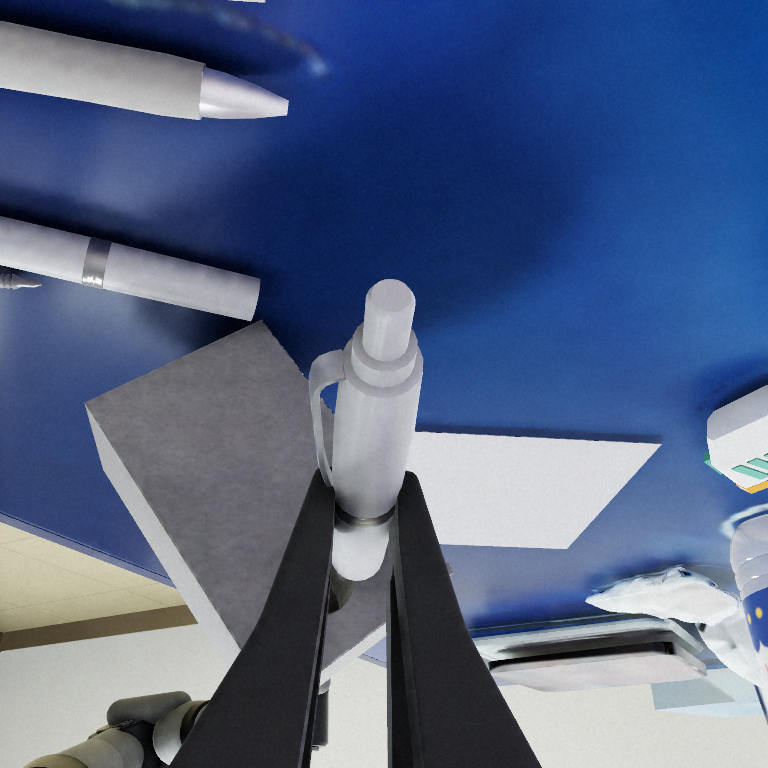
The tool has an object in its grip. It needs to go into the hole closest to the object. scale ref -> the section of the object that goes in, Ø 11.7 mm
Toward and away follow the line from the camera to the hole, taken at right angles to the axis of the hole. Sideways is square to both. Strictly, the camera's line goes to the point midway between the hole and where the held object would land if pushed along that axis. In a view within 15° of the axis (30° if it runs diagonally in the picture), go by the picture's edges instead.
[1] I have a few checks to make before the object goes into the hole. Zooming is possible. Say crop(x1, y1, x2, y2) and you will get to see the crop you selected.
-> crop(260, 460, 450, 650)
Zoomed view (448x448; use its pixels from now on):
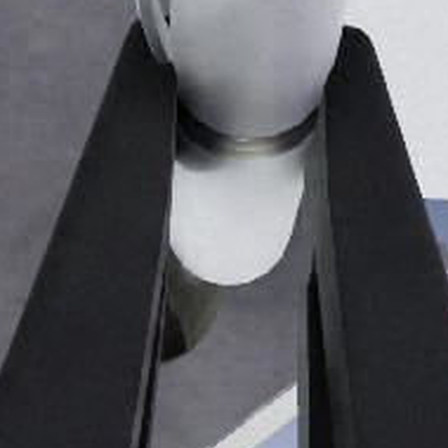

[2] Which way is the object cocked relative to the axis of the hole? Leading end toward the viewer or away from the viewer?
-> away

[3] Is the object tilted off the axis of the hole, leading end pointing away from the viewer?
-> yes

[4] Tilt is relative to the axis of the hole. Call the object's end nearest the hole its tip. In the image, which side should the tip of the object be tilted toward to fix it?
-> Left

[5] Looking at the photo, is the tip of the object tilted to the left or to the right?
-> To the right.

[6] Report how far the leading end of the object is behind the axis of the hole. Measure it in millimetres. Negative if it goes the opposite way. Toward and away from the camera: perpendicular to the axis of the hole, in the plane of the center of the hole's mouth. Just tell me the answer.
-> 2.1

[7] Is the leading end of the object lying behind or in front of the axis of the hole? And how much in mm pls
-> behind, 2.1 mm

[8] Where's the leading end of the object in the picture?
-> (229, 222)

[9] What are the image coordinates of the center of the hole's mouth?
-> (146, 286)

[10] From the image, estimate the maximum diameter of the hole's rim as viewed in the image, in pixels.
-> 154 px

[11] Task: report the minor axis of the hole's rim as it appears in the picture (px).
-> 149 px

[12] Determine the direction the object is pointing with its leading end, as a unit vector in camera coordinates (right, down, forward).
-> [-0.06, 0.47, 0.88]

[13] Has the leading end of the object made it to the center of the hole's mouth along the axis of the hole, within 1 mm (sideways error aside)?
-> no

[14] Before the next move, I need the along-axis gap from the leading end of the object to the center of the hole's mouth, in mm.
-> 20.8 mm

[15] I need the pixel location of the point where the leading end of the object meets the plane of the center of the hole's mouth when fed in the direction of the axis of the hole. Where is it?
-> (194, 288)
